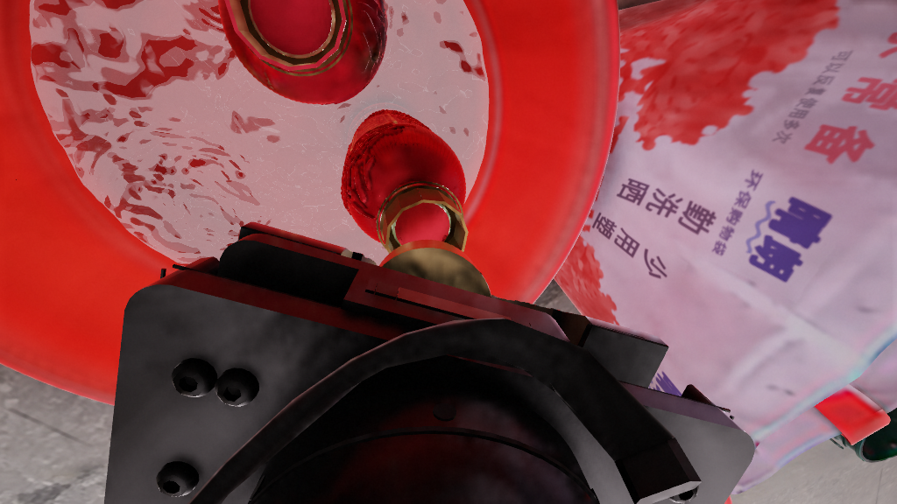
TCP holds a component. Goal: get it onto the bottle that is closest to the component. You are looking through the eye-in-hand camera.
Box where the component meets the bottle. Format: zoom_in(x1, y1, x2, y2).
zoom_in(320, 150, 570, 400)
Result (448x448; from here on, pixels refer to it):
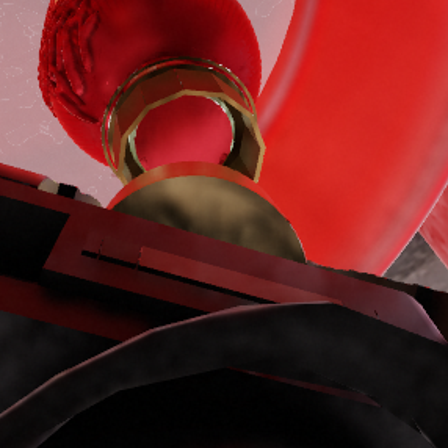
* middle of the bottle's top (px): (192, 160)
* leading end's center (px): (192, 258)
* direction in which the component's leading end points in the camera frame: [-0.07, -0.19, 0.98]
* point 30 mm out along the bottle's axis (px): (215, 213)
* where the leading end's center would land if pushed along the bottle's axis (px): (169, 189)
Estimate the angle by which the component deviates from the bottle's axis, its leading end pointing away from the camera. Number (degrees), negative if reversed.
19.2
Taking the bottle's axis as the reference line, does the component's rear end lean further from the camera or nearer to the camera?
nearer
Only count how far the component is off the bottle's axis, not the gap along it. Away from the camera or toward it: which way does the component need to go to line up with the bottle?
toward
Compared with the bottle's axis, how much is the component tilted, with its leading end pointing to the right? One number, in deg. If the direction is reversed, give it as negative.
3.4
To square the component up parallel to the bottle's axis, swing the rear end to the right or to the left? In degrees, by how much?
3.4° right
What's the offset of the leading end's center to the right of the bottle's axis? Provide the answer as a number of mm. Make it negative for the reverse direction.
-9
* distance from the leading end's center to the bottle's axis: 11 mm
